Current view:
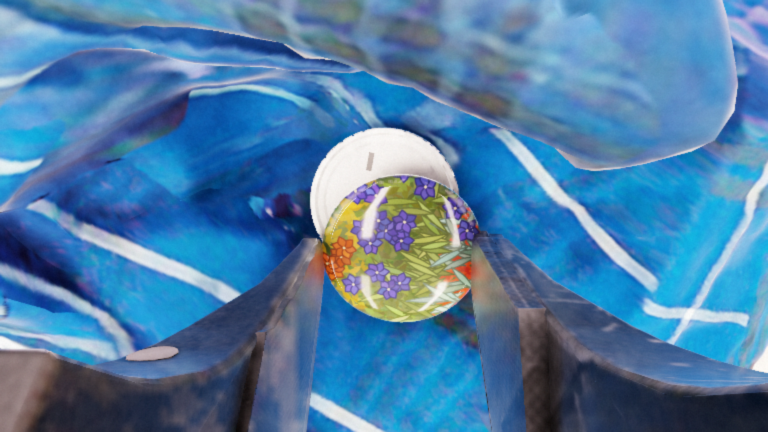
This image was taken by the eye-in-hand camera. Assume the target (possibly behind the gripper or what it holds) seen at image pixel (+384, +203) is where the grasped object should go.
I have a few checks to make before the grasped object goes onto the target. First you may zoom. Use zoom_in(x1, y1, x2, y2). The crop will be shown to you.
zoom_in(200, 0, 620, 420)
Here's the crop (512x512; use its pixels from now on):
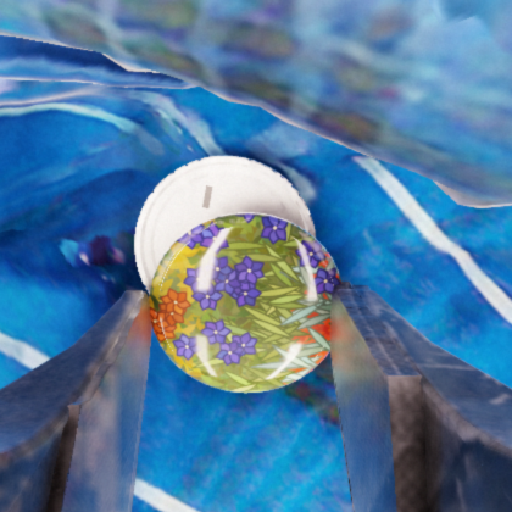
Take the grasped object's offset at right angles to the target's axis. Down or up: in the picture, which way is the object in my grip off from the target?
down
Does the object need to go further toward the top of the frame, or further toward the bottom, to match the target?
Further toward the top
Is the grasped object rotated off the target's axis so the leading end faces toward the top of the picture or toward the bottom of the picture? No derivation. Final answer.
Up
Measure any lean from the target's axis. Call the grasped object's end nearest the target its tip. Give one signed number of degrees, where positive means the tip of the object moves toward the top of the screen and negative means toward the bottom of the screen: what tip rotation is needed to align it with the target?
-9.3
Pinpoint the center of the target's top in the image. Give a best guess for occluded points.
(224, 248)
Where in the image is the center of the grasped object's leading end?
(246, 304)
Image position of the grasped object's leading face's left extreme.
(150, 304)
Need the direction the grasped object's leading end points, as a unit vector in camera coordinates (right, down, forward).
[0.03, -0.36, 0.93]
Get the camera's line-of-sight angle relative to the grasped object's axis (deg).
24.6
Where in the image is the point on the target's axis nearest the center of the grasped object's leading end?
(223, 252)
